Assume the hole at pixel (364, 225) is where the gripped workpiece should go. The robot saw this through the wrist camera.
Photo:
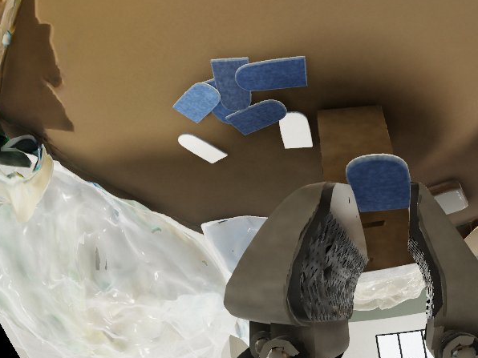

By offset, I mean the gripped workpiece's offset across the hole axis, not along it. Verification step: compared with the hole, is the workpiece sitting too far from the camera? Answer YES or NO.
NO
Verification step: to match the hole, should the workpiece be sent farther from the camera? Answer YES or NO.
YES
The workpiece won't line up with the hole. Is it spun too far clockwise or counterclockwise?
It's spun 9° too far clockwise.
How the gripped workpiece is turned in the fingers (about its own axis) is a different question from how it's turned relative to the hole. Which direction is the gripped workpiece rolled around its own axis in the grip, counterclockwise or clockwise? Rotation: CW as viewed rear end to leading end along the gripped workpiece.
Counterclockwise
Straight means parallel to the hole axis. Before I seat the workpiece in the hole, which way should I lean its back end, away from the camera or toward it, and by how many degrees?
Away from the camera, by 3 degrees.
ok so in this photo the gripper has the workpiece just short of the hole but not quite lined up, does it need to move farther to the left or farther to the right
farther to the left
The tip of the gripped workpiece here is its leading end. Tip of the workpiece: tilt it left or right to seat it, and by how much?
Left by 12°
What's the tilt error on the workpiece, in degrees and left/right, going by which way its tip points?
12° right
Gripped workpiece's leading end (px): [386, 208]
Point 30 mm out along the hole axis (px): [369, 201]
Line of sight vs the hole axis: 18°
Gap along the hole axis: 29.7 mm
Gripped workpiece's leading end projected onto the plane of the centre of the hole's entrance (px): [378, 231]
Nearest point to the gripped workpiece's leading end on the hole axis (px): [369, 201]
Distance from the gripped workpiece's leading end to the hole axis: 6.8 mm
